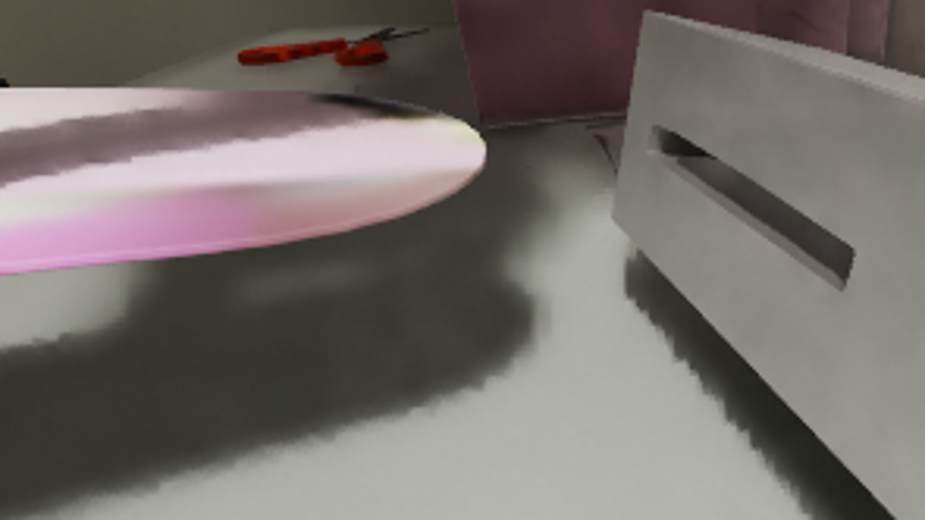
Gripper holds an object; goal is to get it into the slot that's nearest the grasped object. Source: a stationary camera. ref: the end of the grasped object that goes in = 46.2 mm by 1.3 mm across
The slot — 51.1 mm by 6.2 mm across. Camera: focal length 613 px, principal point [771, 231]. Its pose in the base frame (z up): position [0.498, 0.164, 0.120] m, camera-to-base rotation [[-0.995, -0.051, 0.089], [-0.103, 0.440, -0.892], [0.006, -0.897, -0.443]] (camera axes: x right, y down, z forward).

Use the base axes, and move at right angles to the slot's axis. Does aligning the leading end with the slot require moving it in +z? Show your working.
Move down in the image ≈ 4.3 mm, along [0.01, 0.36, -0.93]
Move away from the camera ≈ -18.5 mm, along [0.67, -0.70, -0.26]
z: 4.3 × -0.93 + -18.5 × -0.26 = 0.8 mm
Answer: Yes
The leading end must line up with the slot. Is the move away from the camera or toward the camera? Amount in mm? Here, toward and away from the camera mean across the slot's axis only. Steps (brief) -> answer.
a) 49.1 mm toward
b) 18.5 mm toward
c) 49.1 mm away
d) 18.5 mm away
Leading end at [481, 140], slot at [727, 186]
Gap along the axis ≈ 26.6 mm
Pushed straight in, it lands at [665, 153]
Its miss has a component of 62.9 px away from the camera
Scale that way ≈ 3.4 px/mm
Offset = 62.9 / 3.4 = 18.5 mm
Answer: b
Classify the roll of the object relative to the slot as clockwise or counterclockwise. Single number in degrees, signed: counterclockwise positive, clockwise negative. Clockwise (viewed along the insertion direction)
-2
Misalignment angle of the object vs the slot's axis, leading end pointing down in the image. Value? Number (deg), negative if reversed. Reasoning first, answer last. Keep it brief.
Leading end at [481, 140]
30 mm back along its center line: [168, 151]
If it were straight, that would be at [163, 117]
The difference has a component of 34.1 px down in the image
At about 9.81 px/mm, that's 34.1 / 9.81 = 3.5 mm
Its rear end leans asin(3.5 / 30) = 7° that way, so its leading end points up in the image
Answer: -7
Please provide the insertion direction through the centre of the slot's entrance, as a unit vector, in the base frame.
[-0.74, -0.62, -0.25]
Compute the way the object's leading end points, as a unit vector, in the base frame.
[-0.75, -0.65, -0.14]
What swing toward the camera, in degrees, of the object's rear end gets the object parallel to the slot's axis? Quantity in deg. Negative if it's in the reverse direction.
1
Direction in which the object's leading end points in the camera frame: [0.81, -0.13, 0.57]
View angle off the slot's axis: 57 degrees
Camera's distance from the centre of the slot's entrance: 8.3 cm
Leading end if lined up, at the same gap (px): [519, 179]
